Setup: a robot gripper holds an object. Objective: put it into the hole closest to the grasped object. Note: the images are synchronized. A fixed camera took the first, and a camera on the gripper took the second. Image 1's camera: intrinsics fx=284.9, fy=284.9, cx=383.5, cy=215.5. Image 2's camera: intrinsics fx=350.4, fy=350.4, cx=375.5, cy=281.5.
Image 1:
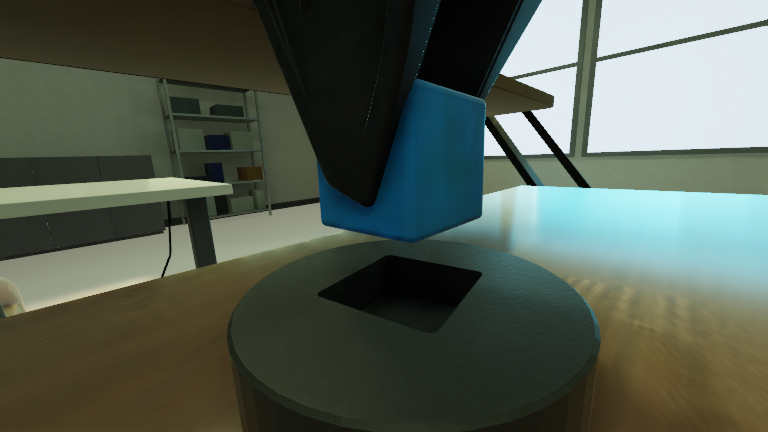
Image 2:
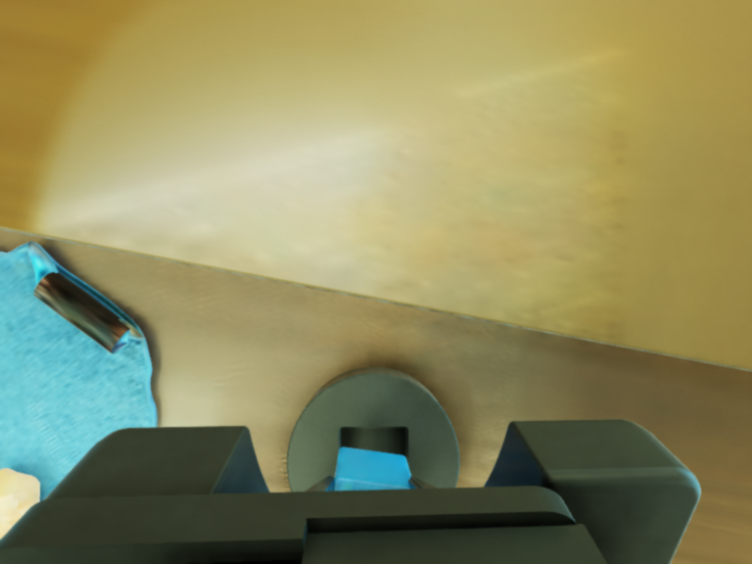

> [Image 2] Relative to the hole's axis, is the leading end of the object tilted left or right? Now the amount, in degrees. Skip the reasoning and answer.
1 degree left
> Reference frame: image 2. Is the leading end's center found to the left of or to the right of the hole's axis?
Left
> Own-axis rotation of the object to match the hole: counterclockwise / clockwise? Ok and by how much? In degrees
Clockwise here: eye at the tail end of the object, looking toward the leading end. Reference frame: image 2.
9 degrees counterclockwise
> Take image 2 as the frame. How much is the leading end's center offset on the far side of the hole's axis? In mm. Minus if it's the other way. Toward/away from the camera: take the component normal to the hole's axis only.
+1.6
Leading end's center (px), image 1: x=402, y=222
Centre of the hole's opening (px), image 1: x=404, y=282
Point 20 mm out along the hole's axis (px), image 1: x=402, y=210
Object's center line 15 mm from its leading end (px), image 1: x=401, y=160
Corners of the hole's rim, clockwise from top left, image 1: x=313, y=294, x=388, y=254, x=484, y=272, x=434, y=335
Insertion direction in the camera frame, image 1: [0.04, 0.98, 0.20]
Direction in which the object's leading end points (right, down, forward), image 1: [0.03, 0.98, 0.19]
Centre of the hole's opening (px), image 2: x=373, y=461
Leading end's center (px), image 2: x=368, y=483
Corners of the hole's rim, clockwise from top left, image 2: x=338, y=427, x=408, y=426, x=408, y=496, x=338, y=496
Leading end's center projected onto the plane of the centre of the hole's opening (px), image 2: x=368, y=464
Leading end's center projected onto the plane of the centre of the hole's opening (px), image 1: x=404, y=288
